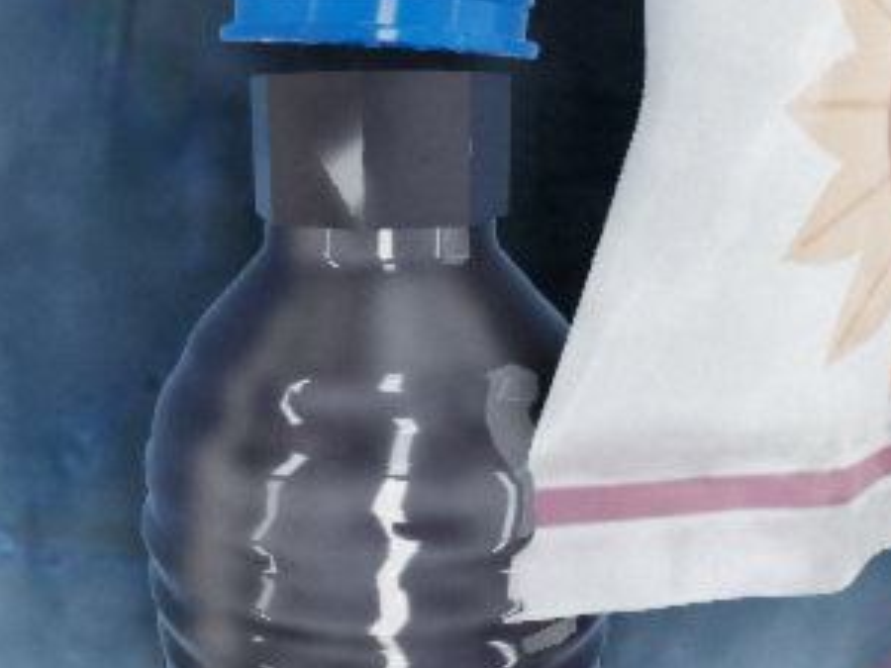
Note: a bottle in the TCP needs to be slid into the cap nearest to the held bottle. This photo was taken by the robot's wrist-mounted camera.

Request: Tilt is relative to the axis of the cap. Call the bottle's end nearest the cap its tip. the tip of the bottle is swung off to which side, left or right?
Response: left
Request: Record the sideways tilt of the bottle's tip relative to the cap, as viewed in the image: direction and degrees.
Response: Left, 3.9°
